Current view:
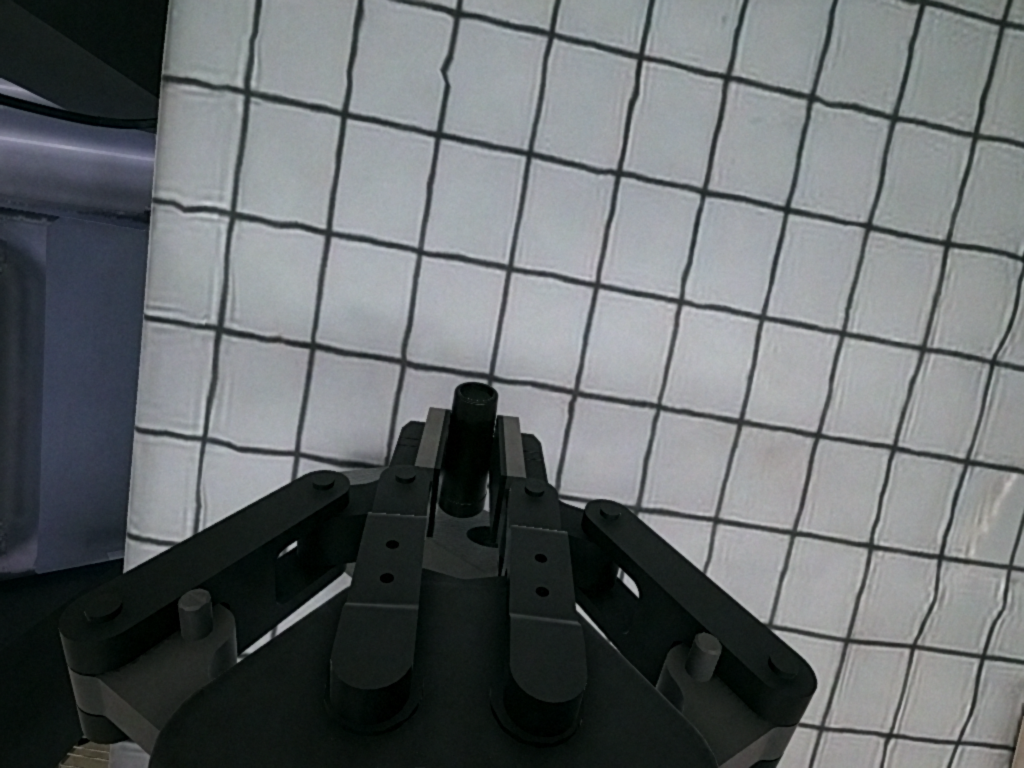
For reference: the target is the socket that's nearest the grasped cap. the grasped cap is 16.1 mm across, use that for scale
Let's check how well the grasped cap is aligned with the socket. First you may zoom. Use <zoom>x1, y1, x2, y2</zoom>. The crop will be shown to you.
<zoom>340, 340, 580, 580</zoom>
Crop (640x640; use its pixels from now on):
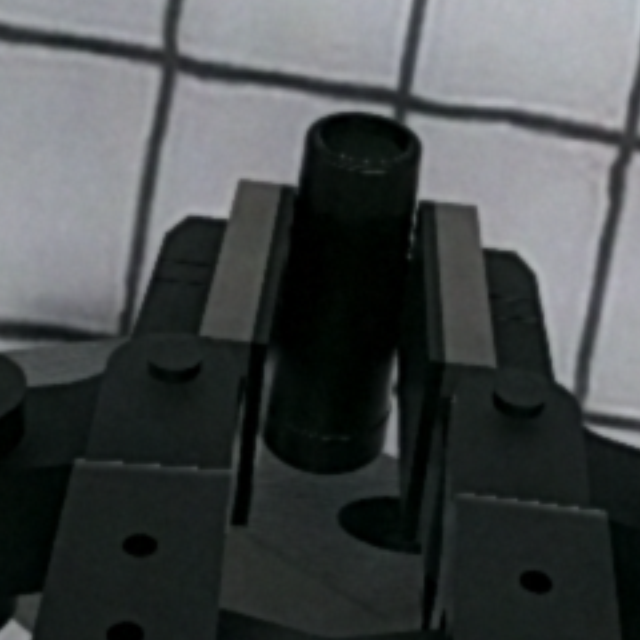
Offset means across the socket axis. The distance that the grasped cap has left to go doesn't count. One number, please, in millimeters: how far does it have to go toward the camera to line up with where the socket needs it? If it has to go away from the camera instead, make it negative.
+7.5 mm
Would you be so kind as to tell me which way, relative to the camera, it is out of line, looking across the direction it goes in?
Away from the camera
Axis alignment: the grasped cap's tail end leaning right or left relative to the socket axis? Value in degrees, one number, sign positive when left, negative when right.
-1
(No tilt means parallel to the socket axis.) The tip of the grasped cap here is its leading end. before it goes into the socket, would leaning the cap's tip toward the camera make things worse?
no
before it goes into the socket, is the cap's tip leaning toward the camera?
no
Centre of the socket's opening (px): [408, 524]
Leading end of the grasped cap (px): [323, 434]
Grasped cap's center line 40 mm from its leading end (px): [361, 165]
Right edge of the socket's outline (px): [480, 533]
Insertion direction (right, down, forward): [-0.14, 0.98, 0.12]
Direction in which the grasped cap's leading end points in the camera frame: [-0.15, 0.87, 0.46]
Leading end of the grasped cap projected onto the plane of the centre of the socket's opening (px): [316, 489]
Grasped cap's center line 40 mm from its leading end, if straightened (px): [363, 126]
